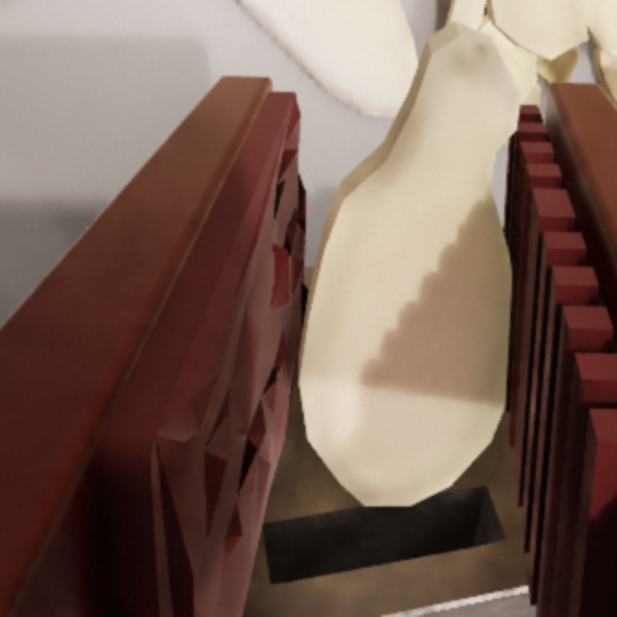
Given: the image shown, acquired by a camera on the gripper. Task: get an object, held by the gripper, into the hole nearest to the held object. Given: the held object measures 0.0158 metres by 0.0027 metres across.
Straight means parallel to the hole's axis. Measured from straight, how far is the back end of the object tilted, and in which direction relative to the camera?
18.5°, away from the camera
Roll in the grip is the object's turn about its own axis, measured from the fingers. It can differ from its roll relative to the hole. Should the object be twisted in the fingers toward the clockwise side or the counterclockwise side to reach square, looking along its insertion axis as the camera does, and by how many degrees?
the clockwise side, 14.3 degrees
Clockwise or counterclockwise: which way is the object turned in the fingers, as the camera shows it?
counterclockwise
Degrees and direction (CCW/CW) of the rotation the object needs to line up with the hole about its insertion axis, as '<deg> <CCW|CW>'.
5.4 CCW
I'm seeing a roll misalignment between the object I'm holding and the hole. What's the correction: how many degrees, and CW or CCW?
5.4° CCW
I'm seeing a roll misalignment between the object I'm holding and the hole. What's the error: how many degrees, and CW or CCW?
5.4° CW
